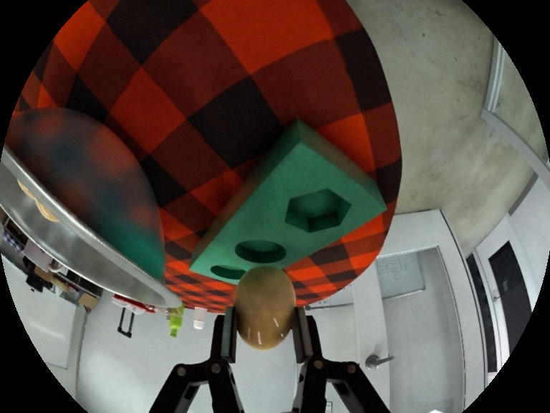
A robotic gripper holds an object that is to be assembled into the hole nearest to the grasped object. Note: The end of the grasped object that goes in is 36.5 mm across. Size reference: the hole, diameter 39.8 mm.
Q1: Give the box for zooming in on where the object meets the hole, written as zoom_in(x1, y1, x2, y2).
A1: zoom_in(190, 233, 370, 413)
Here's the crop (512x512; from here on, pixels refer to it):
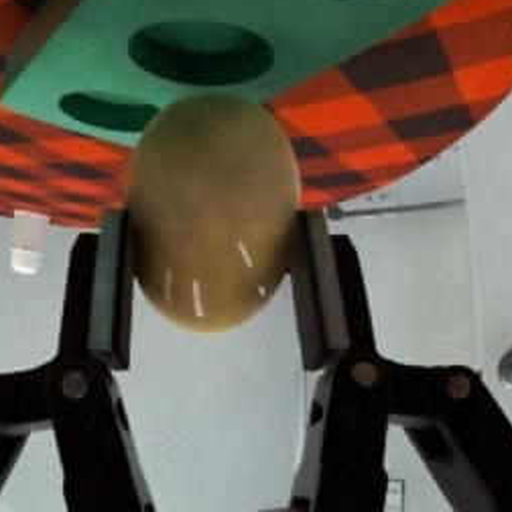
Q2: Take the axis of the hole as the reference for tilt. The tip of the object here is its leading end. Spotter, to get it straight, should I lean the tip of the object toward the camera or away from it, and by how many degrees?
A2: Away from the camera, 19.2°
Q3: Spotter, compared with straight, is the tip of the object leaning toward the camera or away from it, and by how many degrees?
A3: Toward the camera, 19.2°
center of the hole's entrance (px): [200, 56]
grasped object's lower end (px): [219, 90]
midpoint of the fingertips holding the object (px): [210, 222]
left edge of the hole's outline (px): [127, 50]
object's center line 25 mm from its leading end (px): [213, 185]
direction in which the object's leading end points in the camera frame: [0.06, -0.93, 0.36]
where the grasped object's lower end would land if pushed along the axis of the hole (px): [221, 57]
